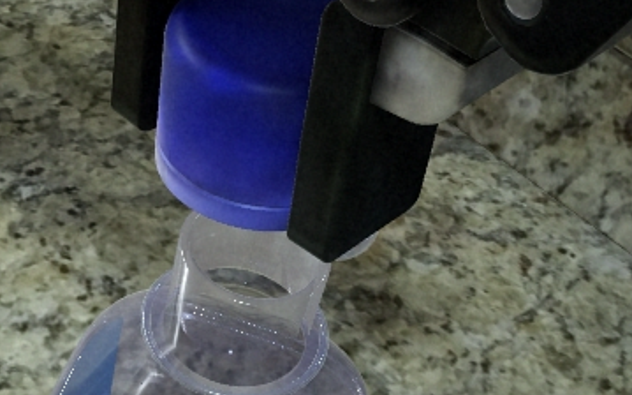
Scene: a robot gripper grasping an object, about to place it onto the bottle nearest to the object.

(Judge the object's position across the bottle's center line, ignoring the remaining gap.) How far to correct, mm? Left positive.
-2.6 mm

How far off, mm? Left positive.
2.6 mm

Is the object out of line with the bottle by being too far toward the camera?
Yes

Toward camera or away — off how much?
6.3 mm toward the camera.

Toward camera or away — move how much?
6.3 mm away from the camera.

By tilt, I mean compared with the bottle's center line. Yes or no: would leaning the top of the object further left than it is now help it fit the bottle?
no
